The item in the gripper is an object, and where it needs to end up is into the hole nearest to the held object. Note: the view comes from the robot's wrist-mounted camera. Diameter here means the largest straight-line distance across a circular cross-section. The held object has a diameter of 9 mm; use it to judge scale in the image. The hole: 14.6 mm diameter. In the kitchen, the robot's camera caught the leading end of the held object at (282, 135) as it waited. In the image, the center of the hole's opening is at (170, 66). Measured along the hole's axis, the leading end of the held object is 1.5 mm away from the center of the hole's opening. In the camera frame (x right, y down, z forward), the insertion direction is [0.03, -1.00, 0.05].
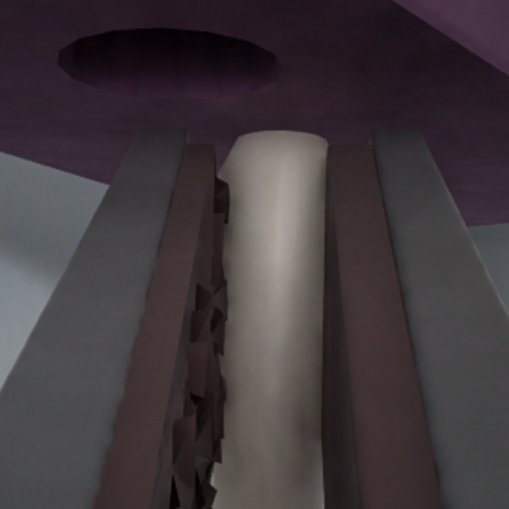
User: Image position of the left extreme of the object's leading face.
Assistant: (229, 133)
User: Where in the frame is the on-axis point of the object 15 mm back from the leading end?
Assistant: (275, 338)
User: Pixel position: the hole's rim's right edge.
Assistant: (283, 70)
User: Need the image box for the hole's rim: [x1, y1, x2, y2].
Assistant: [57, 27, 283, 99]
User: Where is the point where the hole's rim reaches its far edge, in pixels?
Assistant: (173, 99)
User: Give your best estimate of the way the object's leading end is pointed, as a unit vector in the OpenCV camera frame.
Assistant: [0.03, -1.00, 0.03]
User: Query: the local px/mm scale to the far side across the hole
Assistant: 4.8
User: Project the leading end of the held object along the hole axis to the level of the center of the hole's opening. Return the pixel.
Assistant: (282, 115)
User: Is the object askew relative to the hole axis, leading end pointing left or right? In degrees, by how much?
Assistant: 0°
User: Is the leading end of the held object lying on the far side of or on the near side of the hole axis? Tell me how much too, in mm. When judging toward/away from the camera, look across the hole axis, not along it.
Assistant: 11 mm to the far side
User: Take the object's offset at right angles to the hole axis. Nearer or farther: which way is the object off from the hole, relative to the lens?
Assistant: Farther
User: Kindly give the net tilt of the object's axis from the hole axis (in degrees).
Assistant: 1
